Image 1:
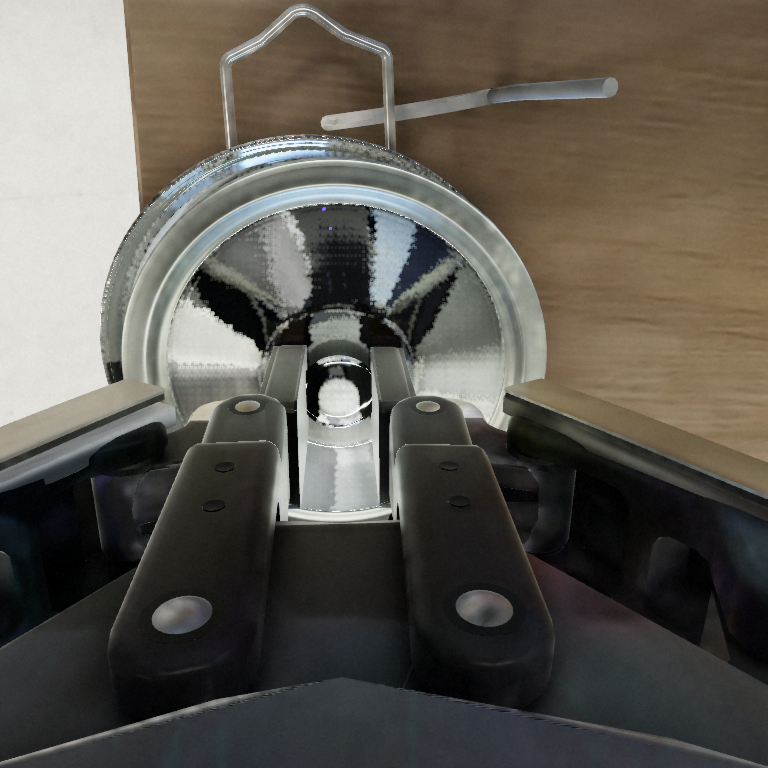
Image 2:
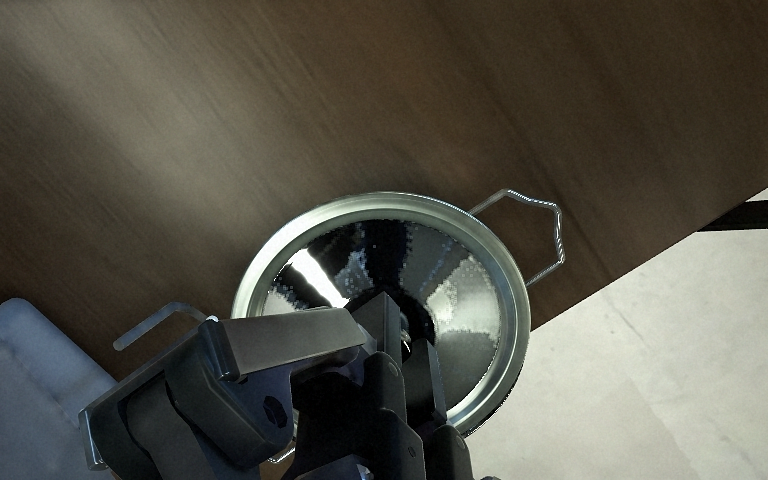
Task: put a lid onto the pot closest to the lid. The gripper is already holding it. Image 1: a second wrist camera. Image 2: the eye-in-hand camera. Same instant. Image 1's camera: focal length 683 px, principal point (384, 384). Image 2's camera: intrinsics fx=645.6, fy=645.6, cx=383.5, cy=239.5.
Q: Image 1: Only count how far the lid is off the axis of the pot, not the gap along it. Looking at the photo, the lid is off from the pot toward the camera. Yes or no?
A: No
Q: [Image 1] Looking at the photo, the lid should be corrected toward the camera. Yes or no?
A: Yes
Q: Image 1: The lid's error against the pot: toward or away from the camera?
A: Away
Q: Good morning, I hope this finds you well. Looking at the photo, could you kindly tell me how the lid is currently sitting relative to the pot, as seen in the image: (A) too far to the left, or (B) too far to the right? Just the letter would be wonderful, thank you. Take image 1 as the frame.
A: B
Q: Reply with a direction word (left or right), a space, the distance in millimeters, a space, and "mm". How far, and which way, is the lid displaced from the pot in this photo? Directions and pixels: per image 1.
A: right 5 mm
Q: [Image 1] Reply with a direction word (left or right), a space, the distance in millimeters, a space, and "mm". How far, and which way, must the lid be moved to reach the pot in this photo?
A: left 5 mm
